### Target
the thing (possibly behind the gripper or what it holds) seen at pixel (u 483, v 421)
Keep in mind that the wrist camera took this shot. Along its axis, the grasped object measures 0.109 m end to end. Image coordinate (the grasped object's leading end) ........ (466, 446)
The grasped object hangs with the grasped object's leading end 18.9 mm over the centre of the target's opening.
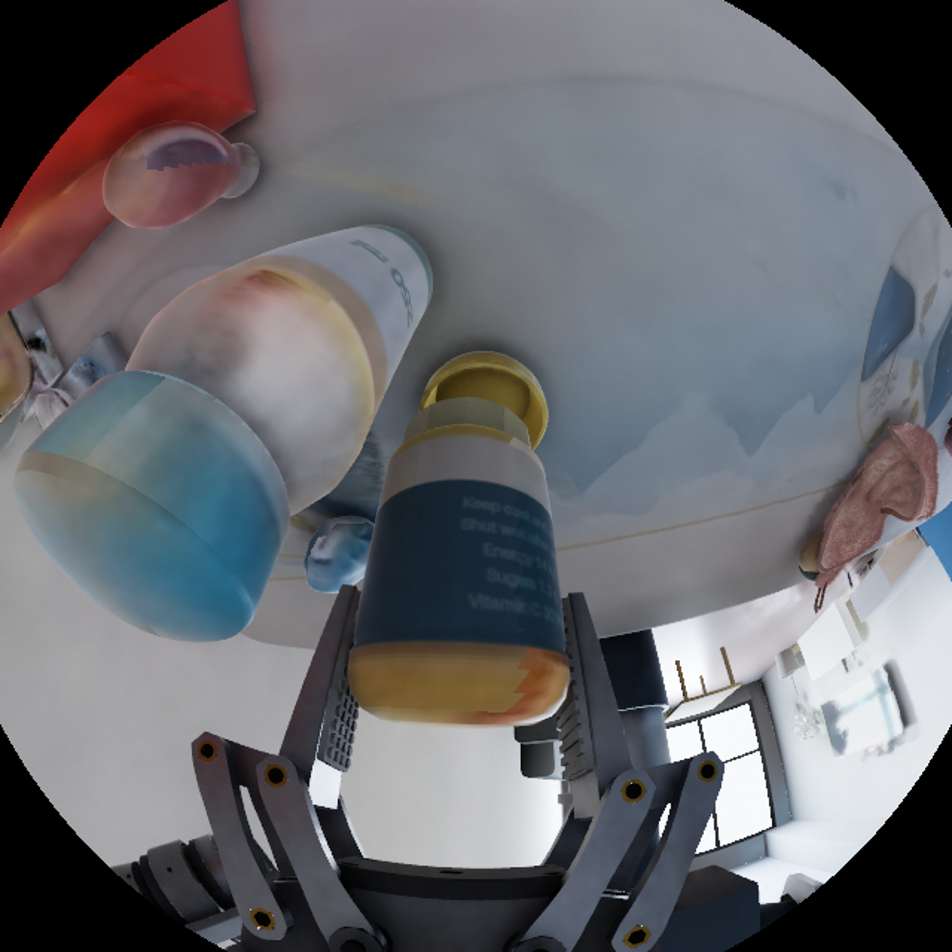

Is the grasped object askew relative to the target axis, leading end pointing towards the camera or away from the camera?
Towards
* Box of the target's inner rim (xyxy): [423, 367, 542, 467]
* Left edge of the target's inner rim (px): (422, 420)
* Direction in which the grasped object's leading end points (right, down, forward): [0.02, -0.75, 0.66]
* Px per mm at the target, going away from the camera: 1.8
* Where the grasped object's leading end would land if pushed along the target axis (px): (468, 422)
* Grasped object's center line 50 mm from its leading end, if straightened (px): (462, 538)
